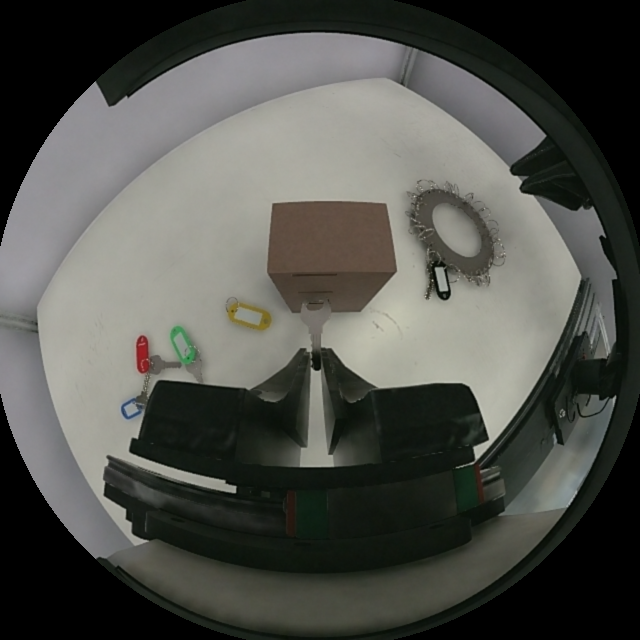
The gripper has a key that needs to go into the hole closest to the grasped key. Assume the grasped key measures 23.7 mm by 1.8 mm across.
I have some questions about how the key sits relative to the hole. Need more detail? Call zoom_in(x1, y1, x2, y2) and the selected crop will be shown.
zoom_in(250, 270, 390, 410)
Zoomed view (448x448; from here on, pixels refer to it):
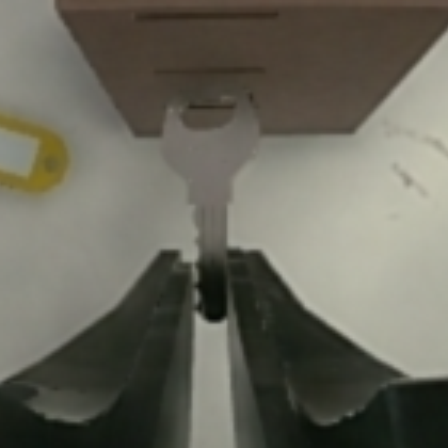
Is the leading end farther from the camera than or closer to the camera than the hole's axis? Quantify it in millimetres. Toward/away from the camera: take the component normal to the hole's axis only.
Hard to tell from this view: probably between 5.0 mm closer and 6.0 mm farther. A closer look or another angle would help.
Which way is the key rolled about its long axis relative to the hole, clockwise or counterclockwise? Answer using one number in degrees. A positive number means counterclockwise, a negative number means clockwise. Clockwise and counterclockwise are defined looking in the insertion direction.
27
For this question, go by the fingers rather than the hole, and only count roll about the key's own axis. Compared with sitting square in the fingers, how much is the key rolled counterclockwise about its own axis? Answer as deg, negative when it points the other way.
27
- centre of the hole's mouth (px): (208, 70)
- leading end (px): (208, 87)
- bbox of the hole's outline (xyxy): [150, 67, 265, 74]
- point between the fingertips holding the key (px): (208, 238)
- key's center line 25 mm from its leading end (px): (210, 201)
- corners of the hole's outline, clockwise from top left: (150, 70), (265, 67), (264, 72), (152, 74)
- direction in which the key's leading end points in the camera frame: [-0.01, -0.99, 0.15]
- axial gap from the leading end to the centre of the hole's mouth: 3.9 mm
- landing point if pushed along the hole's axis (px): (208, 70)
